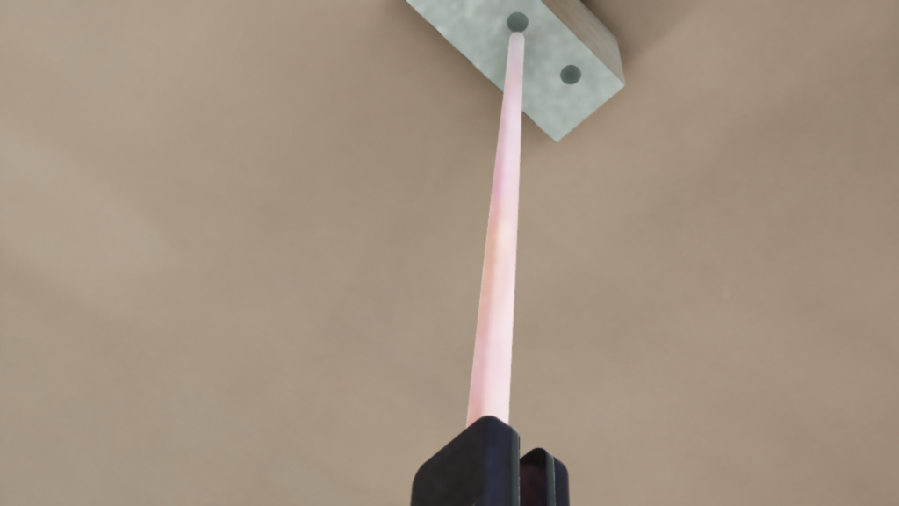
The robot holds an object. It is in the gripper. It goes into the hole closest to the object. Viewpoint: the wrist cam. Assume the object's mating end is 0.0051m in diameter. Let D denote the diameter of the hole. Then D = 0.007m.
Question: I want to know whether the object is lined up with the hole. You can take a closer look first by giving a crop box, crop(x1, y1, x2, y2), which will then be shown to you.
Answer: crop(460, 0, 560, 100)
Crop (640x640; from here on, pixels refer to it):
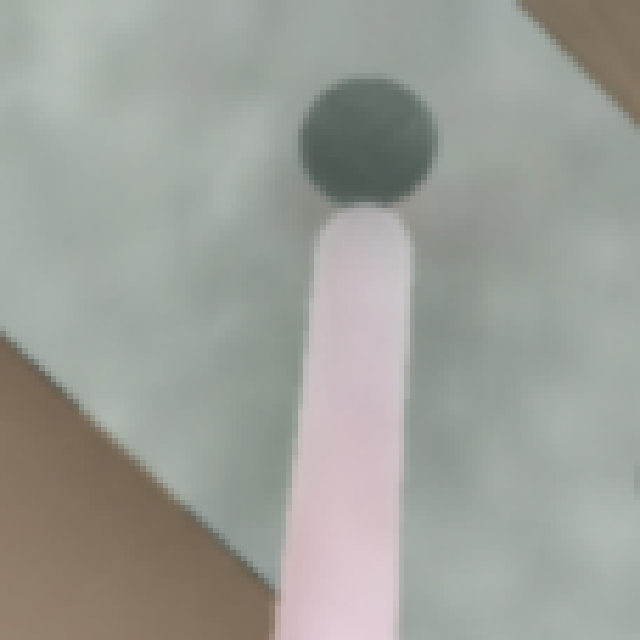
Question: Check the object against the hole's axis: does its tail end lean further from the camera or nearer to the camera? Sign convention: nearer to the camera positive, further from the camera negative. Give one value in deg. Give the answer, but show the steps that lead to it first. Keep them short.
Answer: Leading end at [365, 235]
30 mm back along its center line: [345, 495]
If it were straight, that would be at [361, 480]
The difference has a component of 15.4 px further from the camera
At about 19.67 px/mm, that's 15.4 / 19.67 = 0.8 mm
Its tail end leans asin(0.8 / 30) = 2° that way, so its leading end points nearer to the camera
Answer: -2
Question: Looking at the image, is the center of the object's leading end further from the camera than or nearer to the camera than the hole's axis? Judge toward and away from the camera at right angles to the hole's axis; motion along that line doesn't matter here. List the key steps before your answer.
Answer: Leading end at [365, 235], hole at [368, 143]
Gap along the axis ≈ 1.1 mm
Pushed straight in, it lands at [365, 227]
Its miss has a component of 84.2 px further from the camera
Scale that way ≈ 18.74 px/mm
Offset = 84.2 / 18.74 = 4.5 mm
Answer: Further
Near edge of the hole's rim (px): [369, 76]
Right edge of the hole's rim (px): [437, 143]
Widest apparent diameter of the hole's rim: 139 px
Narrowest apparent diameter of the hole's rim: 131 px
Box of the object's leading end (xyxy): [321, 193, 410, 277]
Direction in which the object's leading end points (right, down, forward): [0.09, -0.58, 0.81]
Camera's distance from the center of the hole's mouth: 33.3 cm
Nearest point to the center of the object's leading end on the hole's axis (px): [367, 151]
